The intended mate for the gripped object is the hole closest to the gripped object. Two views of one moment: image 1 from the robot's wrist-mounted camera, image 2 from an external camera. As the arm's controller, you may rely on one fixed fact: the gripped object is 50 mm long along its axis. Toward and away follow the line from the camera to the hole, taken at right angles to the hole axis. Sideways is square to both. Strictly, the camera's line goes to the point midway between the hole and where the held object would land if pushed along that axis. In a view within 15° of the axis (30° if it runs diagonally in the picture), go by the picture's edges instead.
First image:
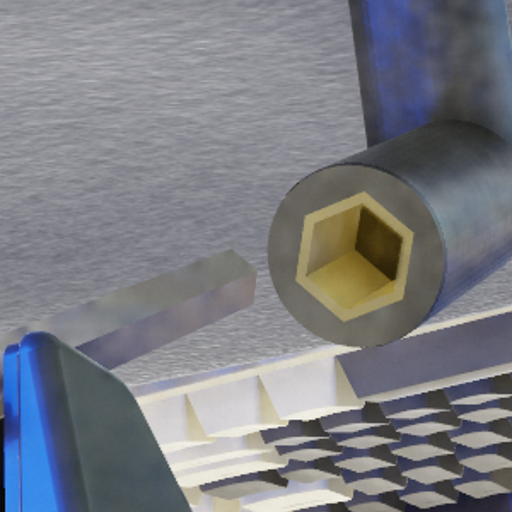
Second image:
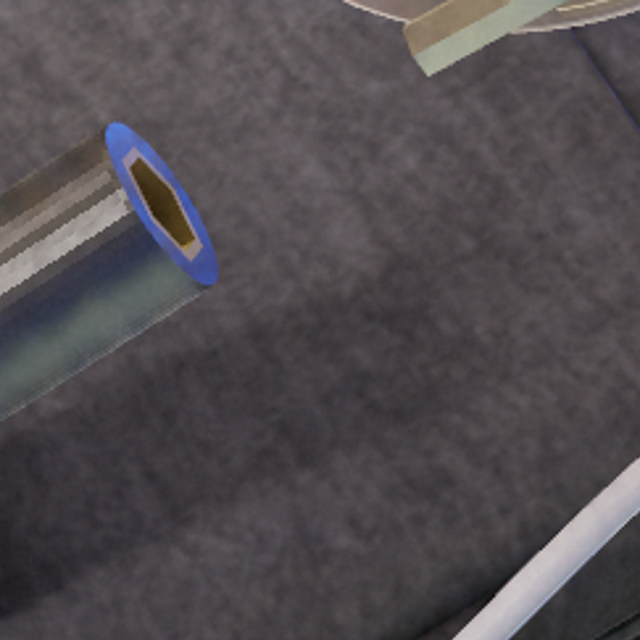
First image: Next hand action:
Tilt the gripped object's tail end 4 degrees farther from the camera, pivoting on its leading end. Shift the gripped object 3.2 mm down in the image. Then push it straight in.
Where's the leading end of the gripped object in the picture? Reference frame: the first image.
(228, 281)
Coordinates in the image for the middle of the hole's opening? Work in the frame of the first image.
(353, 257)
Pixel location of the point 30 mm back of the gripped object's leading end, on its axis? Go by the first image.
(79, 343)
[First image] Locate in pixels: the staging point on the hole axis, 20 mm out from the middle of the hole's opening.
(276, 300)
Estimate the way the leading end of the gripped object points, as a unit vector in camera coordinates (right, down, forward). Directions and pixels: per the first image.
[0.36, -0.17, 0.92]
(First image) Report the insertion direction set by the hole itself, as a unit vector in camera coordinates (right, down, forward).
[0.40, -0.22, 0.89]
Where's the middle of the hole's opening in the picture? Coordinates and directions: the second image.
(162, 203)
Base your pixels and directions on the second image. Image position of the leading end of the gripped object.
(416, 50)
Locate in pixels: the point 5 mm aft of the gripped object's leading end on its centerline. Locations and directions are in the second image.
(464, 24)
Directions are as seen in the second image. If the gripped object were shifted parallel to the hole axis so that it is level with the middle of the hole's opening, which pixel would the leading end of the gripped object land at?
(175, 205)
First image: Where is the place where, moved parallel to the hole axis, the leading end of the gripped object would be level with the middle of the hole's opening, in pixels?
(335, 227)
